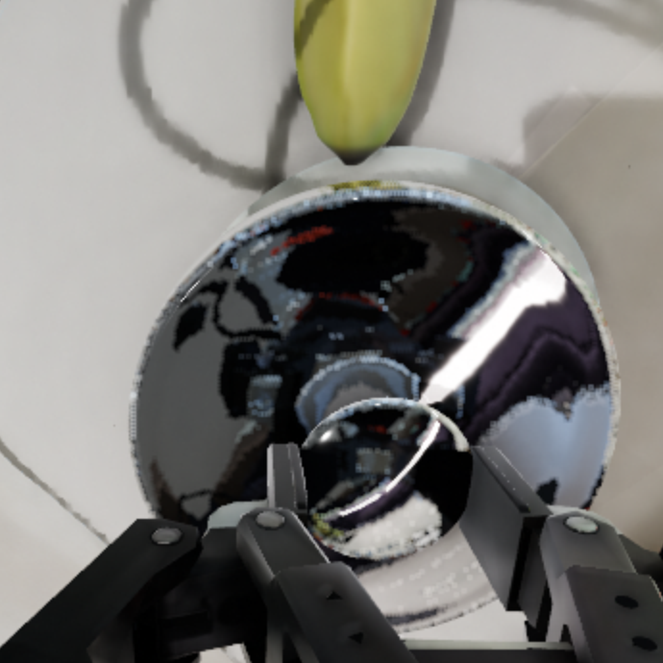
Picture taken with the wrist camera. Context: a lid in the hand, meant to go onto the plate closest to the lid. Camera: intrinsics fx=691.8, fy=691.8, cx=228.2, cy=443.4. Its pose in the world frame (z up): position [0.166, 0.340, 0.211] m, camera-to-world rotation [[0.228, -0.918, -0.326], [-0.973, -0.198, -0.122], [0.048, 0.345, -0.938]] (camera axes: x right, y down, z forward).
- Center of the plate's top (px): [388, 382]
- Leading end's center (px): [361, 423]
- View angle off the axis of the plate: 22 degrees
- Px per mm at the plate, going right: 2.9
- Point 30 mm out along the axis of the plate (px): [415, 408]
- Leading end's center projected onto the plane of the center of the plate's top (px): [333, 384]
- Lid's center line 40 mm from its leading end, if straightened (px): [400, 477]
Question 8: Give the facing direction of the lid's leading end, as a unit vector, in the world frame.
[0.08, -0.08, -0.99]
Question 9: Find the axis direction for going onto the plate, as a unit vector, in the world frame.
[0.00, 0.00, -1.00]
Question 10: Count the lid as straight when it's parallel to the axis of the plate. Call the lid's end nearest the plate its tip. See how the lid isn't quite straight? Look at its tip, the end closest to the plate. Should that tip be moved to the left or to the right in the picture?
Left
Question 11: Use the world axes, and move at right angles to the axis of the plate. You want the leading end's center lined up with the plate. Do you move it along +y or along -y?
-y
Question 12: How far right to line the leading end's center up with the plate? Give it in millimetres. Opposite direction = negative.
19.2
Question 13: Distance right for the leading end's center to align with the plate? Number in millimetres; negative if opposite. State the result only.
19.2
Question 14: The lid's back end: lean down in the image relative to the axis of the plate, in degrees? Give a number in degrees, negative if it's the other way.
4
